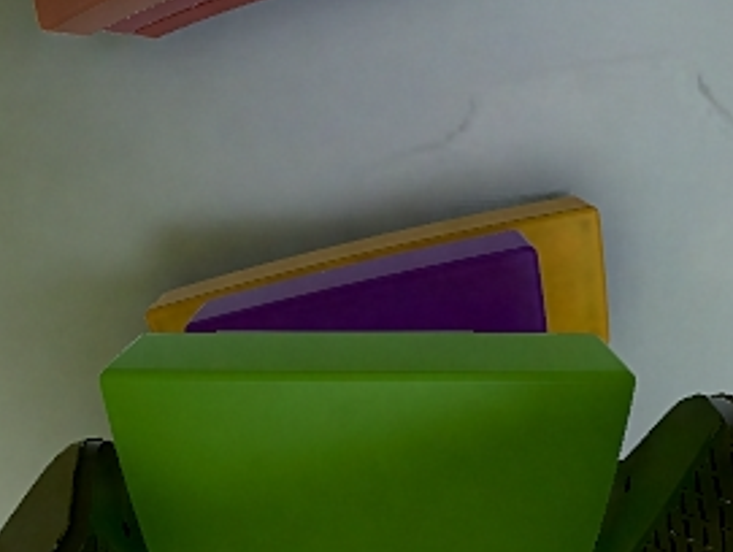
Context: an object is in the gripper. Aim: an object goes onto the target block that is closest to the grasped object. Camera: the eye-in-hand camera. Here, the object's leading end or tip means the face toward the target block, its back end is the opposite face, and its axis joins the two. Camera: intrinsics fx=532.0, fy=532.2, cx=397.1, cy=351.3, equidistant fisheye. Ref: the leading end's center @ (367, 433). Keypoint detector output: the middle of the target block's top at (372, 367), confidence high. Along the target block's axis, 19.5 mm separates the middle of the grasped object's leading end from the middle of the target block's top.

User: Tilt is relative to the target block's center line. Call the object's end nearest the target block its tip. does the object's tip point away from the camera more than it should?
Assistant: yes
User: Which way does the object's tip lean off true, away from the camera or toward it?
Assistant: Away
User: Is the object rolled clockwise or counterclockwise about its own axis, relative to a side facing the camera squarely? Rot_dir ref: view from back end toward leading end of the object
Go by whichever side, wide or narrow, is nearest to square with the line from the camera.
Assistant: Counterclockwise
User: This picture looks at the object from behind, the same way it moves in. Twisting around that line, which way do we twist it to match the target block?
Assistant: Counterclockwise.
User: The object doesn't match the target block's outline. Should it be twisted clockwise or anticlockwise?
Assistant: anticlockwise
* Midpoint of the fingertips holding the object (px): (367, 449)
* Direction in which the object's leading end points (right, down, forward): [-0.01, -0.39, 0.92]
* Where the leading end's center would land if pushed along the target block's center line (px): (372, 365)
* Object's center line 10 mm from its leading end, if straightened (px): (364, 482)
